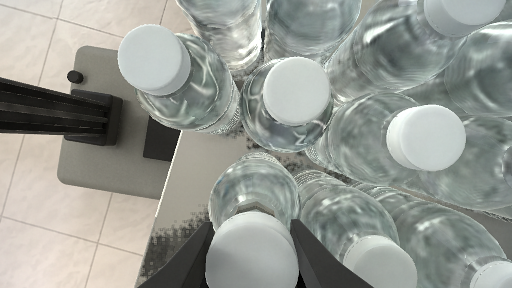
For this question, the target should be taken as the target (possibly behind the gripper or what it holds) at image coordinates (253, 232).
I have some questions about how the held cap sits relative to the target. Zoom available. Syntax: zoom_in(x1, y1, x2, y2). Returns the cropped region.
zoom_in(170, 138, 320, 288)
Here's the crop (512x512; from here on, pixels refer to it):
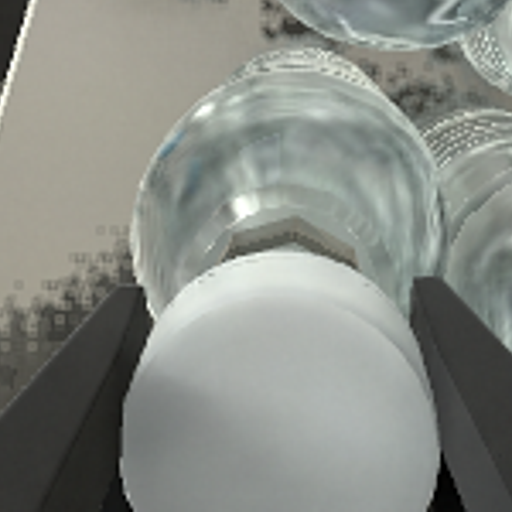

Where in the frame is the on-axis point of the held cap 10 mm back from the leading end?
(279, 433)

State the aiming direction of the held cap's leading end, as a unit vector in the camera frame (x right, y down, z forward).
[0.01, -0.04, 1.00]

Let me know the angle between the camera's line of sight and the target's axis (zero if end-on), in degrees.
16

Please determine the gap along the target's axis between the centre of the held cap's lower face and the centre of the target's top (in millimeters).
30.1

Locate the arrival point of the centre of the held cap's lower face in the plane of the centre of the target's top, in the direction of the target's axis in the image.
(288, 309)

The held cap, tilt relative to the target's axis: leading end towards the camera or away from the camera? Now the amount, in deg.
2 deg towards

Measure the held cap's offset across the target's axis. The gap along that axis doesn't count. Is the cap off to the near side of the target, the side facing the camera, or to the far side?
near

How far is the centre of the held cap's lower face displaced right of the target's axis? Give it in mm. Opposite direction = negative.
+0.3
